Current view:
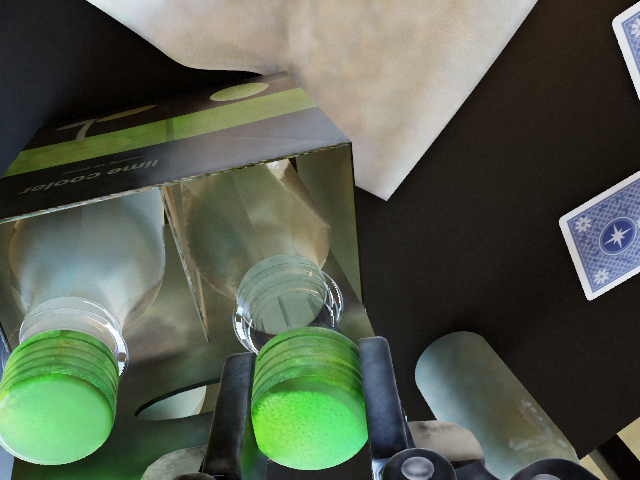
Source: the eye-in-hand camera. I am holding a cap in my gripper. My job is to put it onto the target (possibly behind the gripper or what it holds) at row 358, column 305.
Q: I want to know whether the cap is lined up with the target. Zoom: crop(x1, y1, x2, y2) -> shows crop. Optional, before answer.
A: crop(200, 290, 370, 460)
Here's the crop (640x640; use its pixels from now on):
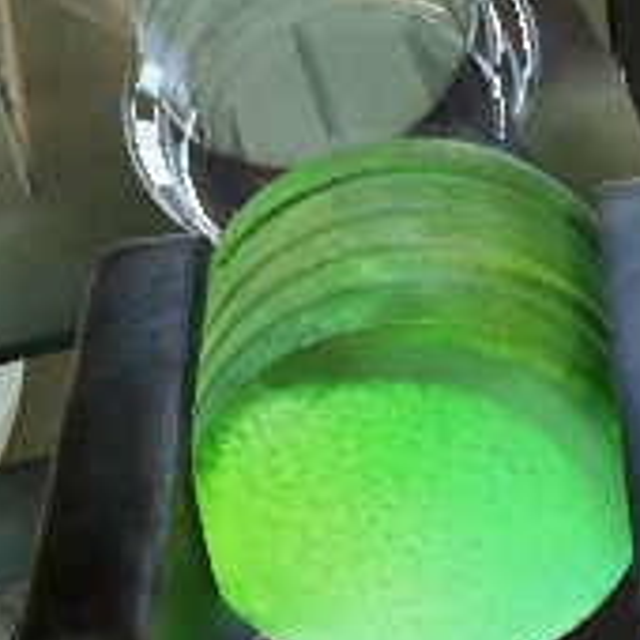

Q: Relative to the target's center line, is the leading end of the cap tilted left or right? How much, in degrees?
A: Right, 11.9 degrees

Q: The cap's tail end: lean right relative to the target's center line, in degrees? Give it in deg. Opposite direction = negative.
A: -11.9

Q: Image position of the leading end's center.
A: [414, 311]

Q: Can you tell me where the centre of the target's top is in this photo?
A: [395, 259]

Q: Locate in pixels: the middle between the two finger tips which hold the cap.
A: [422, 334]

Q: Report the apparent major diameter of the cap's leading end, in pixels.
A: 428 px

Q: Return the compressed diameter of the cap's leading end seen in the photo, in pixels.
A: 343 px

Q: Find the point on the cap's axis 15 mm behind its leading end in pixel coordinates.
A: [415, 483]

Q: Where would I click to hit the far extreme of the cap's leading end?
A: [469, 471]

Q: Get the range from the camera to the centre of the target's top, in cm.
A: 15.2 cm

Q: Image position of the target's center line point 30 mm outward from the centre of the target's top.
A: [516, 597]

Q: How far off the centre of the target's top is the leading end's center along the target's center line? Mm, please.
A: 5 mm

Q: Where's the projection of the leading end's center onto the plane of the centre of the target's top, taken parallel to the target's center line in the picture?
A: [396, 262]

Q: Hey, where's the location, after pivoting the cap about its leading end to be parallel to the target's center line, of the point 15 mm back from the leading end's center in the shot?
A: [472, 473]
